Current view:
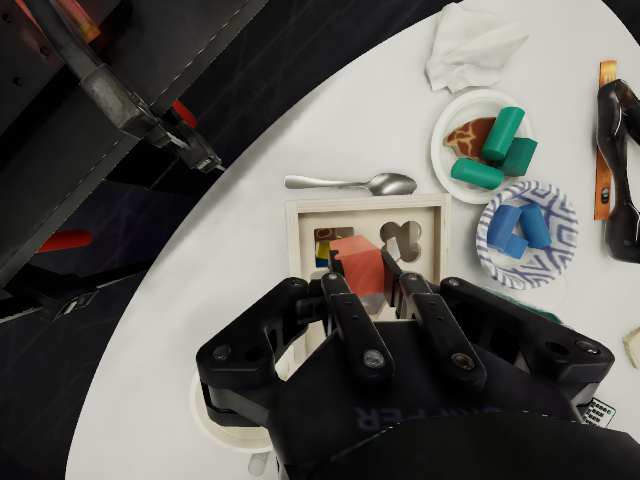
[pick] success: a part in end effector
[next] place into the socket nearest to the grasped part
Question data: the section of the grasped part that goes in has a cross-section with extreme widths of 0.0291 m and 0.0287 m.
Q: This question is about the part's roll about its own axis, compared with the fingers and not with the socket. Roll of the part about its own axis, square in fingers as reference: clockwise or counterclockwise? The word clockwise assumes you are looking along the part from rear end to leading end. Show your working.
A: Across its leading end, its midline runs from [332, 257] to [365, 249]
Square in the fingers, that would run from [332, 253] to [365, 253]
So it's rolled about 13° counterclockwise
Answer: Counterclockwise
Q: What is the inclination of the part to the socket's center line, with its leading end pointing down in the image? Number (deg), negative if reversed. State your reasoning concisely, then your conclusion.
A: Leading end at [348, 253]
50 mm back along its center line: [358, 270]
If it were straight, that would be at [365, 266]
The difference has a component of 3.5 px down in the image
At about 1.47 px/mm, that's 3.5 / 1.47 = 2.4 mm
Its rear end leans asin(2.4 / 50) = 3° that way, so its leading end points up in the image
Answer: -3
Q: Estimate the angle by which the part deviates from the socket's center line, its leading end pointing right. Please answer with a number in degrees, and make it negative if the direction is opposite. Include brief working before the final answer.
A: Leading end at [348, 253]
50 mm back along its center line: [358, 270]
If it were straight, that would be at [365, 266]
The difference has a component of 6.8 px left
At about 1.47 px/mm, that's 6.8 / 1.47 = 4.6 mm
Its rear end leans asin(4.6 / 50) = 5° that way, so its leading end points right
Answer: +5
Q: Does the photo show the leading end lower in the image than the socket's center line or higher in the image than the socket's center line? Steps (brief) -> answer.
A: Leading end at [348, 253], socket at [334, 247]
Gap along the axis ≈ 2.3 mm
Pushed straight in, it lands at [348, 253]
Its miss has a component of 5.8 px down in the image
Scale that way ≈ 1.13 px/mm
Offset = 5.8 / 1.13 = 5.1 mm
Answer: Lower
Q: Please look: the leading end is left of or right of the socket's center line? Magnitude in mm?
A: Right, 12.2 mm
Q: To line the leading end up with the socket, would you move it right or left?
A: Left
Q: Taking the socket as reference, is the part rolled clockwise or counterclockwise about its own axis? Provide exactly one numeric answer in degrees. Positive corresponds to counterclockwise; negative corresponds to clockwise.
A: +11
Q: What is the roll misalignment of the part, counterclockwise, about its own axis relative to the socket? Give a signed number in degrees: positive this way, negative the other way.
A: +11
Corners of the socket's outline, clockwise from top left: [313, 228], [353, 226], [354, 266], [315, 268]
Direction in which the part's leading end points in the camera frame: [-0.01, -0.16, 0.99]
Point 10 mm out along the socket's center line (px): [336, 249]
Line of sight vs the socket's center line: 13°
